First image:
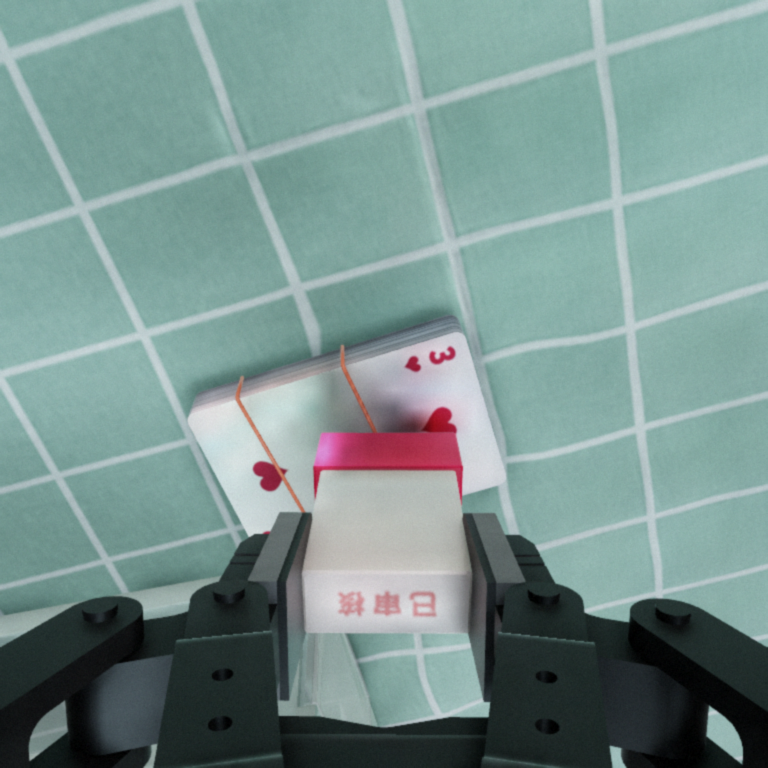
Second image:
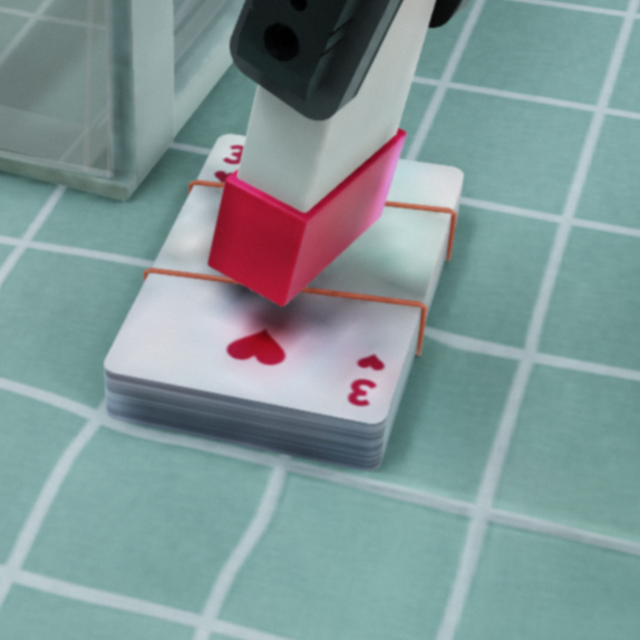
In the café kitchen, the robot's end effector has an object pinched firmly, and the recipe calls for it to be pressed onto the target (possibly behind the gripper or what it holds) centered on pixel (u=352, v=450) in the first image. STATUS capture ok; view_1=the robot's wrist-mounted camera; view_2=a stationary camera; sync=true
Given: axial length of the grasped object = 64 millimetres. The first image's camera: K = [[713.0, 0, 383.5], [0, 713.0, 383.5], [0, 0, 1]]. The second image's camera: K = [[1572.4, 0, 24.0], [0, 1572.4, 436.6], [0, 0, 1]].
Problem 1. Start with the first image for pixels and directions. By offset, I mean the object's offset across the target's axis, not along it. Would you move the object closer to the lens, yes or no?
No
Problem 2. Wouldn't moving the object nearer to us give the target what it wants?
No
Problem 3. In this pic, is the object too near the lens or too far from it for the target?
Too near
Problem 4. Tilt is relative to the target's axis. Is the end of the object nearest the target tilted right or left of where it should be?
right
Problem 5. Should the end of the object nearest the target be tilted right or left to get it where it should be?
left
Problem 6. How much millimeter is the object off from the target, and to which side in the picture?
10.2 mm to the right
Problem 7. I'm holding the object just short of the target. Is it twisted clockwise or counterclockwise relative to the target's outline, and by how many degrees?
Clockwise, 17.8 degrees.
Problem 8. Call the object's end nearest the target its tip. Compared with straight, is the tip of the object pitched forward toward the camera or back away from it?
The tip is pitched back away from the camera.
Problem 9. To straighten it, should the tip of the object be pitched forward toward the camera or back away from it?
The tip should be pitched forward toward the camera.
